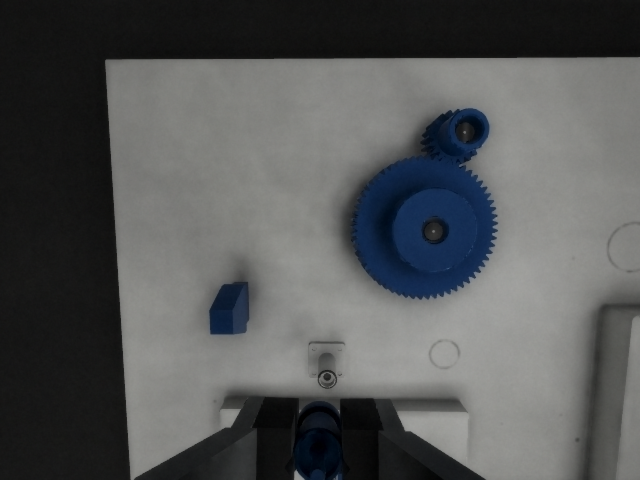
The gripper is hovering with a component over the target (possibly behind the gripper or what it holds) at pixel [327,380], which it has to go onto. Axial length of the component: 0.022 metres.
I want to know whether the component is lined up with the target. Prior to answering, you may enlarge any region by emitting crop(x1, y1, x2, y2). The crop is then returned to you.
crop(190, 260, 410, 480)
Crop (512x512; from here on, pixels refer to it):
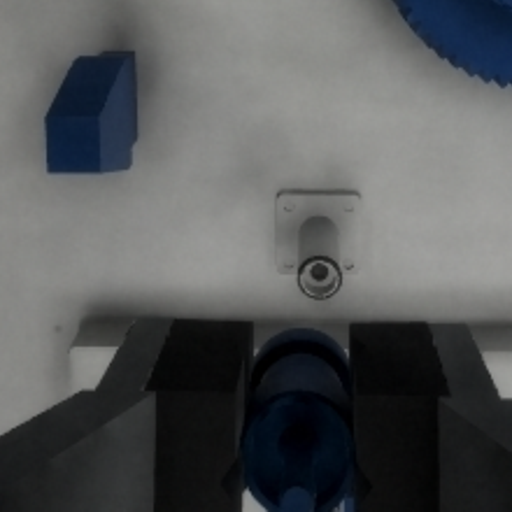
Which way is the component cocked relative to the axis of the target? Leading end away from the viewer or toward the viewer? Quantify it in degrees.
away, 13°
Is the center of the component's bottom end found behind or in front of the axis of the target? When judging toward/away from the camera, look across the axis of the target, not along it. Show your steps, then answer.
Leading end at [301, 383], target at [319, 279]
Gap along the axis ≈ 30.2 mm
Pushed straight on, it lands at [304, 257]
Its miss has a component of 21.7 px toward the viewer
Scale that way ≈ 5.2 px/mm
Offset = 21.7 / 5.2 = 4.2 mm
Final answer: in front
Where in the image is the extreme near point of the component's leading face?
[301, 325]
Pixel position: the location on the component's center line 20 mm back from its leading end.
[296, 487]
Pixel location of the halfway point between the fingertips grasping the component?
[301, 371]
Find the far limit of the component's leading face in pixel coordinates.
[301, 442]
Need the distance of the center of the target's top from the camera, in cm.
13.1 cm
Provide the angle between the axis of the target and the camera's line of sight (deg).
32°
